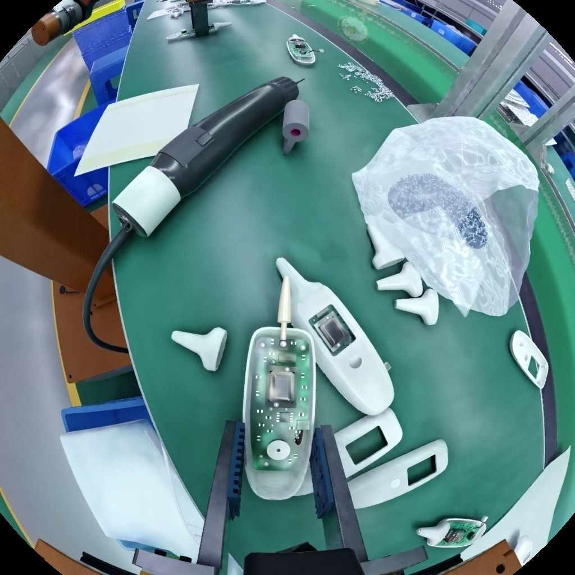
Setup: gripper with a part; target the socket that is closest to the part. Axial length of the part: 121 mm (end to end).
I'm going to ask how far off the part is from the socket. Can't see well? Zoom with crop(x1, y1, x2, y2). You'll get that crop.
crop(140, 60, 430, 350)
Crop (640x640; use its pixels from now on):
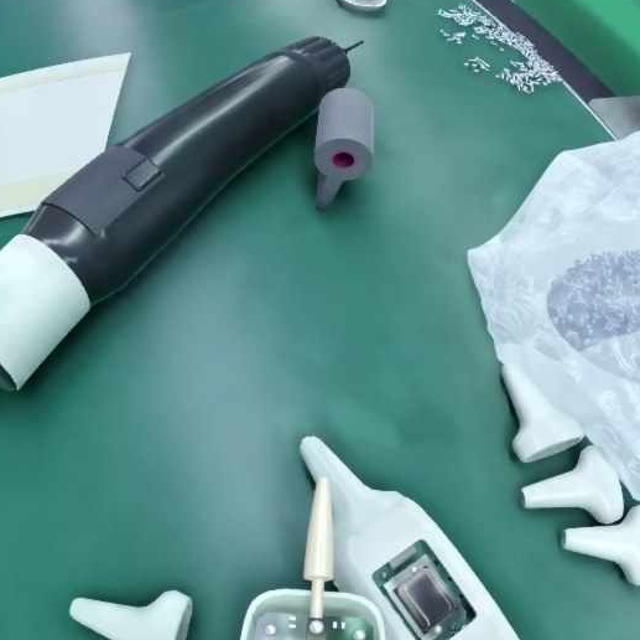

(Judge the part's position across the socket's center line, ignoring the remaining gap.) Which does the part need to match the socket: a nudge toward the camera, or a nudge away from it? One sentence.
It needs a nudge away from the camera.

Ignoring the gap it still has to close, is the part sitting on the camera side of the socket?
Yes

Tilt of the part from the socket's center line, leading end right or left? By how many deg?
0°

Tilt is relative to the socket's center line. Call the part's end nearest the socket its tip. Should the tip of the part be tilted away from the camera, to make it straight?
No

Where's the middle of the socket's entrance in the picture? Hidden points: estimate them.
(343, 160)

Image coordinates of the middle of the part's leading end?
(323, 479)

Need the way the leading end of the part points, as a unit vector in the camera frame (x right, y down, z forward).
[0.05, -0.94, 0.33]

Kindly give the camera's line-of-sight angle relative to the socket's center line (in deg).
40°

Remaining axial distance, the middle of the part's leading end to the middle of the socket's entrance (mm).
118.4 mm

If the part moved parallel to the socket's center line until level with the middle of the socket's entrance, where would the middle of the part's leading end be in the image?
(342, 152)

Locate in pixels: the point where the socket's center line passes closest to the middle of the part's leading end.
(324, 483)

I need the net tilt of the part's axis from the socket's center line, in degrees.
5°
